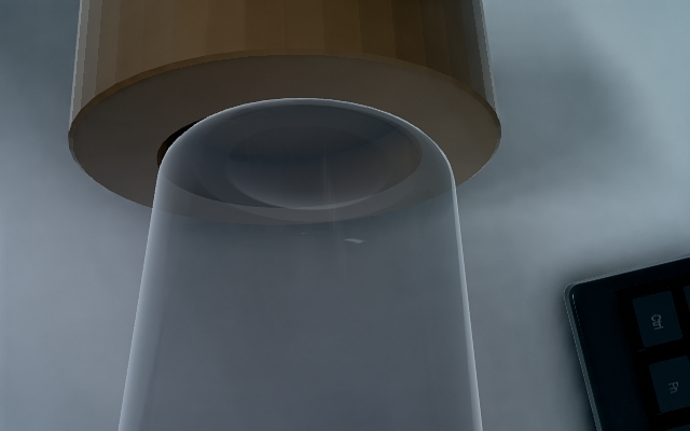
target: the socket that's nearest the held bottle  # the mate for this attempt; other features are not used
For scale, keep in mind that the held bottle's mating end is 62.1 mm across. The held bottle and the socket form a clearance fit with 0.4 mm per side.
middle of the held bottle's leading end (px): [308, 173]
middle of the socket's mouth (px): [292, 166]
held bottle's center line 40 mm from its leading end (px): [305, 357]
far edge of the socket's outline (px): [295, 207]
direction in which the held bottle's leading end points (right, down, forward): [-0.01, -0.90, 0.44]
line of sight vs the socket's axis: 68°
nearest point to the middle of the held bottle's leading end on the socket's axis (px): [293, 194]
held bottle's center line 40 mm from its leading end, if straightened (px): [316, 360]
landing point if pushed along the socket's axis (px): [307, 143]
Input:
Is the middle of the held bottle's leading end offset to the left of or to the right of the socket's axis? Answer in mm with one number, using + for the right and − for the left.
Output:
4
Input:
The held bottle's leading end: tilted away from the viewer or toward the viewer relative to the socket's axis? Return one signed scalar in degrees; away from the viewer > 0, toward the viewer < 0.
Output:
8
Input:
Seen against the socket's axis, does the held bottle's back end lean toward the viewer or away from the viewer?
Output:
toward
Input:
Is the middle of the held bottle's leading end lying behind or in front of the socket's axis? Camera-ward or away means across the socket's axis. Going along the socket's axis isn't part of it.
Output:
in front
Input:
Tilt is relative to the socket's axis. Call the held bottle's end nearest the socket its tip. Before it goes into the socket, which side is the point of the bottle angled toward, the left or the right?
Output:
It's angled toward the right.
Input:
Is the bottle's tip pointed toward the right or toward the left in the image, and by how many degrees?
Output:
Toward the right, 3°
